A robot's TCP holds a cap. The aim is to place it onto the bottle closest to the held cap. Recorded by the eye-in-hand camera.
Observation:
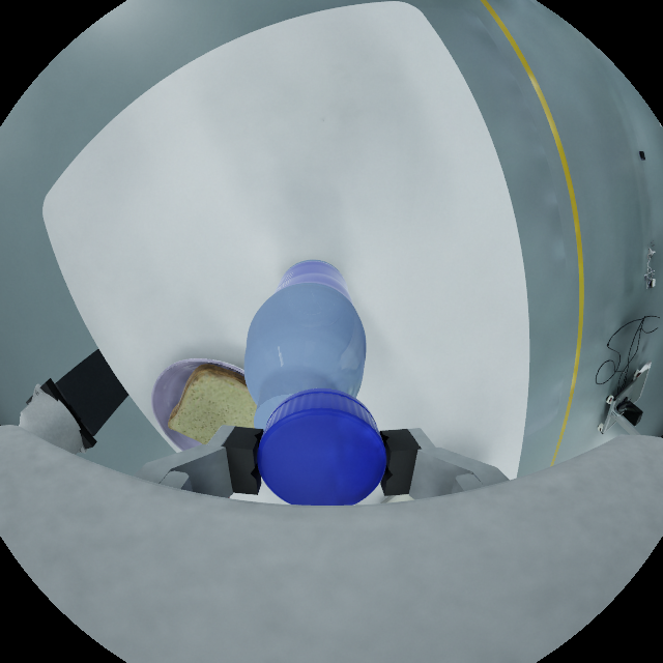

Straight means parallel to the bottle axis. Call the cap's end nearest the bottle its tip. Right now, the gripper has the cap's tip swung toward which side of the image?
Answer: Right
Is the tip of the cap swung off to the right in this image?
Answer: Yes.
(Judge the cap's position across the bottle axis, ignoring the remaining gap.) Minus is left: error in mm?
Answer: 8.6 mm
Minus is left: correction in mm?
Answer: -8.6 mm
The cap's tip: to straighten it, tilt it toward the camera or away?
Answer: Toward, by 17.1°.
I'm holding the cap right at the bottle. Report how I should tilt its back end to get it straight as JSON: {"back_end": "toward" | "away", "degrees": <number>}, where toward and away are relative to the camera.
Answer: {"back_end": "away", "degrees": 17.1}
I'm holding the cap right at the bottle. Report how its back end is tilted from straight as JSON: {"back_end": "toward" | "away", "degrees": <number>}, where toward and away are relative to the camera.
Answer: {"back_end": "toward", "degrees": 17.1}
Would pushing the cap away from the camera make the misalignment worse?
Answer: No
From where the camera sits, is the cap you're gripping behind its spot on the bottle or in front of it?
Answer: In front
